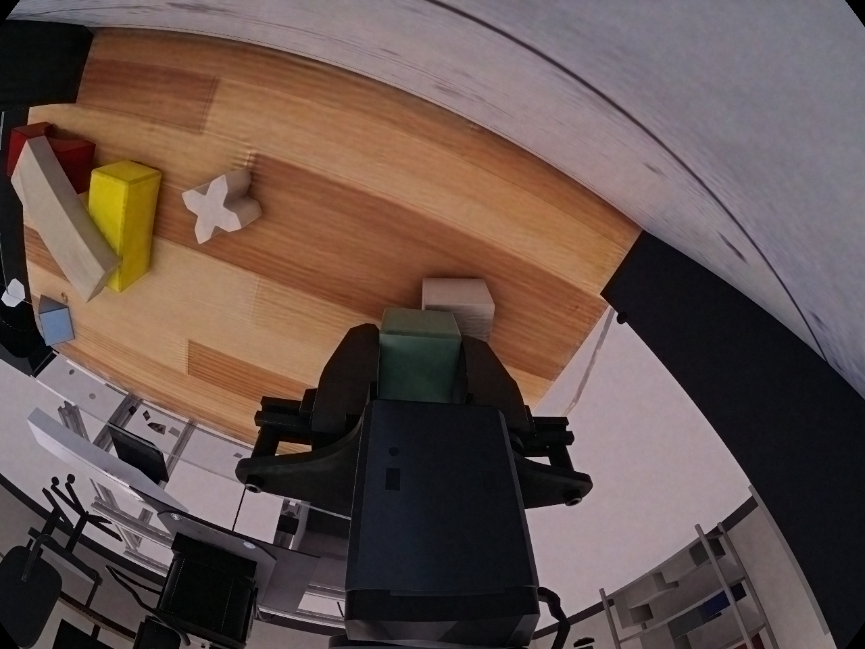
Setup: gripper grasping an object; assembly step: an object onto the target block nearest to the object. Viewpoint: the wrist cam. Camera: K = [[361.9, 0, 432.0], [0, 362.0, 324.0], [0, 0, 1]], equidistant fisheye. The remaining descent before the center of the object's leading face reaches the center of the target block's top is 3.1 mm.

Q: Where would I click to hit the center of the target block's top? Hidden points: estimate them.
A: (458, 334)

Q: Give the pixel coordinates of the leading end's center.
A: (415, 341)

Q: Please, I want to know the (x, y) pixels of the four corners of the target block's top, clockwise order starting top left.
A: (424, 303), (496, 305), (487, 361), (422, 361)

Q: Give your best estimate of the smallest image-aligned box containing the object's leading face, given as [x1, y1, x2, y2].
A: [380, 306, 453, 374]

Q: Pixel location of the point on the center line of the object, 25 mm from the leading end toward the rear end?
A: (417, 366)

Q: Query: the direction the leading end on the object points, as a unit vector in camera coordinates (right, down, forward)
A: [-0.07, -0.33, 0.94]

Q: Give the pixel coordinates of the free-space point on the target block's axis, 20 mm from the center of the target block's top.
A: (463, 361)

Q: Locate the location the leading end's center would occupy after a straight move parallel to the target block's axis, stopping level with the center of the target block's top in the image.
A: (415, 337)

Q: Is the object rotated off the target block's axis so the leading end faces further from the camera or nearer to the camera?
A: Further

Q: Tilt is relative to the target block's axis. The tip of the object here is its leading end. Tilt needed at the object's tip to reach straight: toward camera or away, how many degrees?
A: Toward, 11.1°

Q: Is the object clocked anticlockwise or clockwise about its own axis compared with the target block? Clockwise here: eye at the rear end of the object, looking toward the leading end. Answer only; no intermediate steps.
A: Clockwise

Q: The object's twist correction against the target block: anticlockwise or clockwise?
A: The twist correction is anticlockwise.

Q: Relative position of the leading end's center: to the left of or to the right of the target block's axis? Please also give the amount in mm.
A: Left, 18.6 mm
